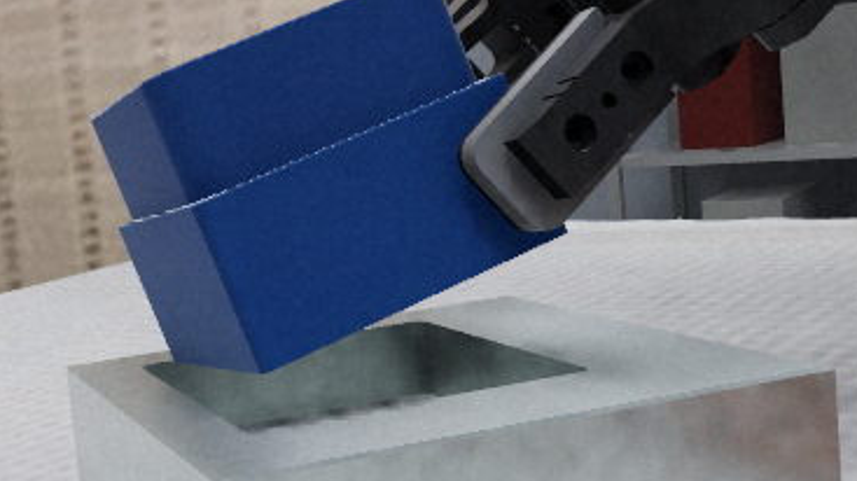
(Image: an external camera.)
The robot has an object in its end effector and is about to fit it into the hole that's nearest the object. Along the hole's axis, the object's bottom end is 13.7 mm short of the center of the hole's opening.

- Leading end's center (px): (355, 301)
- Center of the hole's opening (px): (346, 367)
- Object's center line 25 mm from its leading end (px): (306, 185)
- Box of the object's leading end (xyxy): [171, 230, 573, 374]
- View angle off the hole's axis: 78°
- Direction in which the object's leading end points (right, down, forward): [0.39, 0.92, 0.03]
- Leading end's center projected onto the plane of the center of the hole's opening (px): (361, 369)
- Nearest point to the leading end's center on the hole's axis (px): (339, 300)
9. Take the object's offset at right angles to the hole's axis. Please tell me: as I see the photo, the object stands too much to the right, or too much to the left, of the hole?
Too much to the right
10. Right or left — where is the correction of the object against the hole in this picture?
Left
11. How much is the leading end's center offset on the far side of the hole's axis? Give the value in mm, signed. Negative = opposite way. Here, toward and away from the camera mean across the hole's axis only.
-3
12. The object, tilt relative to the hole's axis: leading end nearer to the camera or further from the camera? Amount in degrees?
Nearer, 1°
